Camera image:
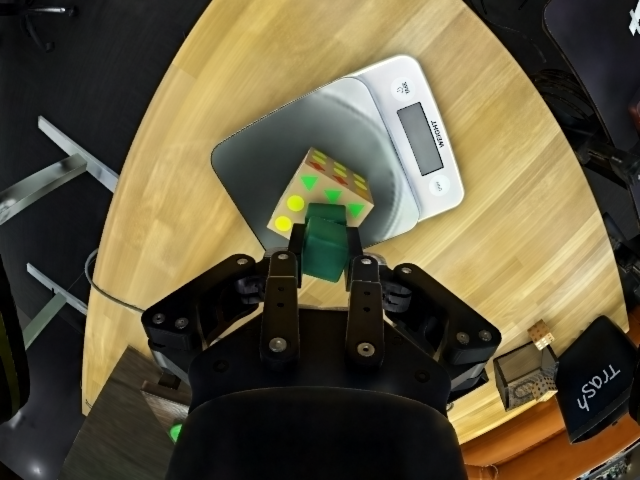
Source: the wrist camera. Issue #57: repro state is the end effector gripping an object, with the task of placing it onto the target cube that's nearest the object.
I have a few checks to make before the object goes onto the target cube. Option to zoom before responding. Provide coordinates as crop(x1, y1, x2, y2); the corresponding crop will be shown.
crop(280, 200, 380, 300)
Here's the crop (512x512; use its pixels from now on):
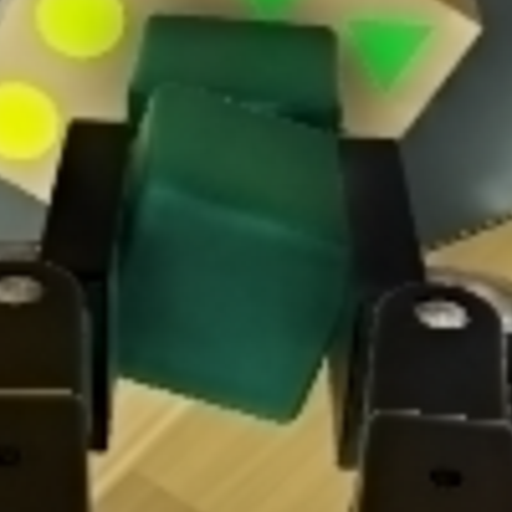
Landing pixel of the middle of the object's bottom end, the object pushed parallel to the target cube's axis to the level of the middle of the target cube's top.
(226, 192)
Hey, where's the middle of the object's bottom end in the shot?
(226, 195)
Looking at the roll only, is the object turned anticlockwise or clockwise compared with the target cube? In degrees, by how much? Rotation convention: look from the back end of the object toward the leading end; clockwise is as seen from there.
Clockwise, 16°
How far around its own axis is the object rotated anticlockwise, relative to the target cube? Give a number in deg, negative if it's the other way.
-16
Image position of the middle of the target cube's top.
(227, 192)
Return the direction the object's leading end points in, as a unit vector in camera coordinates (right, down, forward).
[0.02, -0.50, 0.87]
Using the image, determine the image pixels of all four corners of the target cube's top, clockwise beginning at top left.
(127, 90), (342, 107), (321, 288), (120, 272)
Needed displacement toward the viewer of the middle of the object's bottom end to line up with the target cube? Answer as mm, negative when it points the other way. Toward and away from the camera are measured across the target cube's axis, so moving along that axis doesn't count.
0.0
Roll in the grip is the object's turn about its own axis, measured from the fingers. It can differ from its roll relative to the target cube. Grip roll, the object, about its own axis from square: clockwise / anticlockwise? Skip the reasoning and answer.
Clockwise
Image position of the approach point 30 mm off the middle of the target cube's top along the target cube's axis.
(214, 332)
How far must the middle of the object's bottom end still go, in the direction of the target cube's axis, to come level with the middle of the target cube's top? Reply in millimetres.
0.5 mm
